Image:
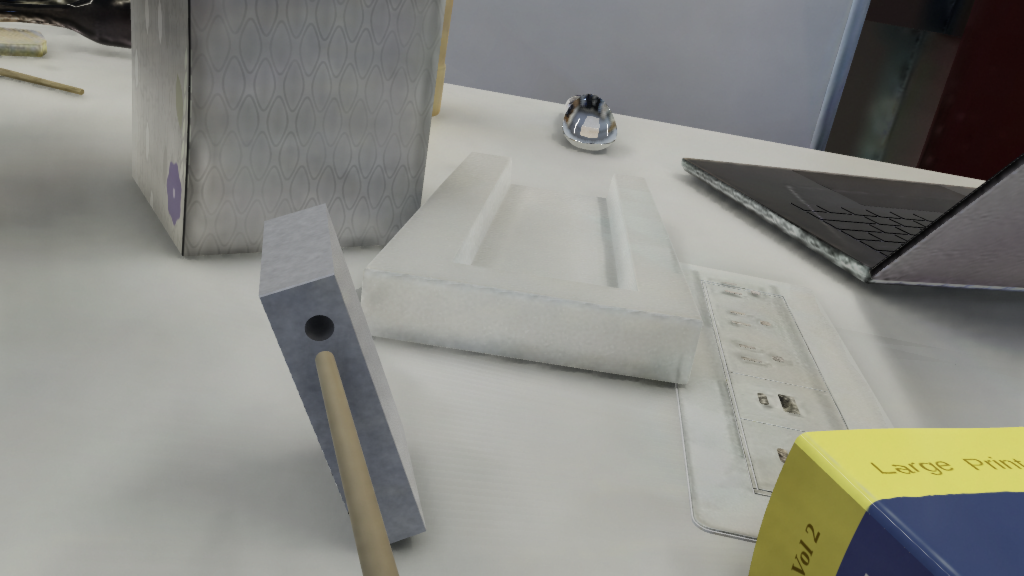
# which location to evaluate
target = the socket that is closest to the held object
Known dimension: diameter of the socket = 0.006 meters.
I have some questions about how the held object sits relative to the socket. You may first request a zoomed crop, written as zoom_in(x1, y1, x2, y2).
zoom_in(240, 300, 390, 450)
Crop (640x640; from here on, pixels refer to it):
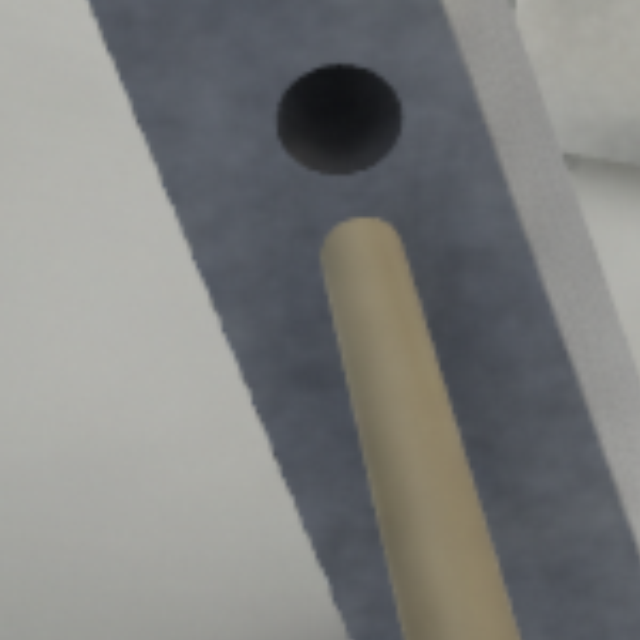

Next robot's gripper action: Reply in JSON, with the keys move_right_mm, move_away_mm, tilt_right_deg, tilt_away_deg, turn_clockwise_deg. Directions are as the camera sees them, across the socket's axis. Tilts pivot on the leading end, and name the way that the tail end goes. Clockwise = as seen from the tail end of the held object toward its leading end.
{"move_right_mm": -0.5, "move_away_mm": -1.6, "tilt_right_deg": -5, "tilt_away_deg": -5, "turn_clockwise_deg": 0}

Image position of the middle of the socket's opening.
[339, 120]

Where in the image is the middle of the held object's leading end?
[360, 249]

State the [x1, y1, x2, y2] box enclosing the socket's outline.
[276, 64, 402, 174]

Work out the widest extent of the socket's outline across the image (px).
127 px

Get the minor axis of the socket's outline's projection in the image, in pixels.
110 px

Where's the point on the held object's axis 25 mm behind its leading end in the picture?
[447, 581]

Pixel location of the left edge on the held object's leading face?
[318, 255]

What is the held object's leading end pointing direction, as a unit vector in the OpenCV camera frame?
[-0.33, -0.47, 0.82]

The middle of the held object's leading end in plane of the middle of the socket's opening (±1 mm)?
no

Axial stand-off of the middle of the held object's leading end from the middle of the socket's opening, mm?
10.4 mm

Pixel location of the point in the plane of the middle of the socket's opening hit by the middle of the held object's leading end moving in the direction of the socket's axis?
[352, 148]
